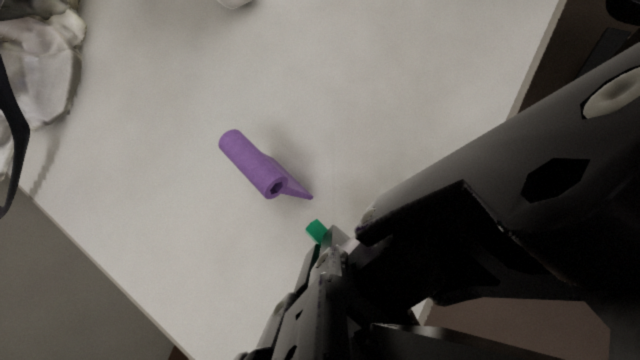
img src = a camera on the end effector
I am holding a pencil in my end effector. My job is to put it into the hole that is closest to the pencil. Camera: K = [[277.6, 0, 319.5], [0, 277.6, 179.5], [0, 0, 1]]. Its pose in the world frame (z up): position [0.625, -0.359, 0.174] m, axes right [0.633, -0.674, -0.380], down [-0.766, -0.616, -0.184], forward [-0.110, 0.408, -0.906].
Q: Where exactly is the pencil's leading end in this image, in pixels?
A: [310, 225]
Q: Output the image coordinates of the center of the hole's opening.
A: [276, 188]
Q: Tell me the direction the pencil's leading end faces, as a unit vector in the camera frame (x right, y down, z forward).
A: [-0.69, -0.65, 0.31]
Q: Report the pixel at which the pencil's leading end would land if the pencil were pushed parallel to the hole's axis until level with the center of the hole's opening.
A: [268, 181]
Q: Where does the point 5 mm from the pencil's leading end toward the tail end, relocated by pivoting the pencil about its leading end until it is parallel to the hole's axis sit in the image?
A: [318, 232]
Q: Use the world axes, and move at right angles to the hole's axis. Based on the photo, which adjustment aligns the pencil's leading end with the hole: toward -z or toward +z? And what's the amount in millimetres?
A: 11 mm -z
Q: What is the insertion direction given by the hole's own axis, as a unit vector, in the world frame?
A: [0.00, 1.00, 0.00]
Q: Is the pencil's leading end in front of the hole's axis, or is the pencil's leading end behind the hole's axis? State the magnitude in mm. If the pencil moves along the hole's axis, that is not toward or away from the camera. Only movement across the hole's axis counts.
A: 11 mm in front
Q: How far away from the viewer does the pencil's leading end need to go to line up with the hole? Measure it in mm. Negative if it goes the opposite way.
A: 11
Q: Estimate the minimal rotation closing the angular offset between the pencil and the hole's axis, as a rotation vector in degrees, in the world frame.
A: [-6, 0, 2]
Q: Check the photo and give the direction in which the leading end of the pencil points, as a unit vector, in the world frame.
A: [0.03, 0.99, 0.11]
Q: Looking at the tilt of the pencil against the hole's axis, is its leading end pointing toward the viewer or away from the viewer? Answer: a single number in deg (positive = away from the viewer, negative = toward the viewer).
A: -6
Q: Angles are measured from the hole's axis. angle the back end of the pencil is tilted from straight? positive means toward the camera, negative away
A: -6°
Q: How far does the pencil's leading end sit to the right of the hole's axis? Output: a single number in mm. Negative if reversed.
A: -1
